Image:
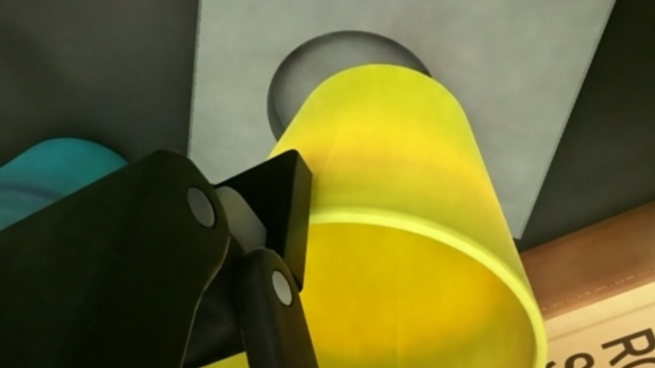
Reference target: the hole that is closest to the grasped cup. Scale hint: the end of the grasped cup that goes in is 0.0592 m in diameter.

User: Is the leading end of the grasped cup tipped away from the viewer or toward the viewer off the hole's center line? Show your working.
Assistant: Leading end at [383, 139]
50 mm back along its center line: [370, 243]
If it were straight, that would be at [382, 232]
The difference has a component of 11.9 px away from the viewer
At about 3.14 px/mm, that's 11.9 / 3.14 = 3.8 mm
Its tail end leans asin(3.8 / 50) = 4° that way, so its leading end points toward the viewer
=> Toward
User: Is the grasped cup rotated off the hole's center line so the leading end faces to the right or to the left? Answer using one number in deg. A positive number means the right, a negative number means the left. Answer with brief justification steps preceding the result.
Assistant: Leading end at [383, 139]
50 mm back along its center line: [370, 243]
If it were straight, that would be at [382, 232]
The difference has a component of 11.7 px to the left
At about 3.89 px/mm, that's 11.7 / 3.89 = 3.0 mm
Its tail end leans asin(3.0 / 50) = 3° that way, so its leading end points to the right
=> 3
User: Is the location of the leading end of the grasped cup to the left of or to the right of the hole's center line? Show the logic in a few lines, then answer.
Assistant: Leading end at [383, 139], hole at [353, 112]
Gap along the axis ≈ 19.0 mm
Pushed straight in, it lands at [383, 113]
Its miss has a component of 30.2 px to the right
Scale that way ≈ 2.89 px/mm
Offset = 30.2 / 2.89 = 10.4 mm
=> Right
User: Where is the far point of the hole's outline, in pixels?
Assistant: [350, 185]
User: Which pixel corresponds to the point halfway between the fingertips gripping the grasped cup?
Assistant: [355, 291]
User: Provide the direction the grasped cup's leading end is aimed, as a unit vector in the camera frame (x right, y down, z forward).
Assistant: [0.07, -0.56, 0.82]
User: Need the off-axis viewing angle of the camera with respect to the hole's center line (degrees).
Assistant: 26°
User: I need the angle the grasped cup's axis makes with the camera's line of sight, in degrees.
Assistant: 33°
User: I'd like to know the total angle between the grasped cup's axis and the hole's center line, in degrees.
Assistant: 6°
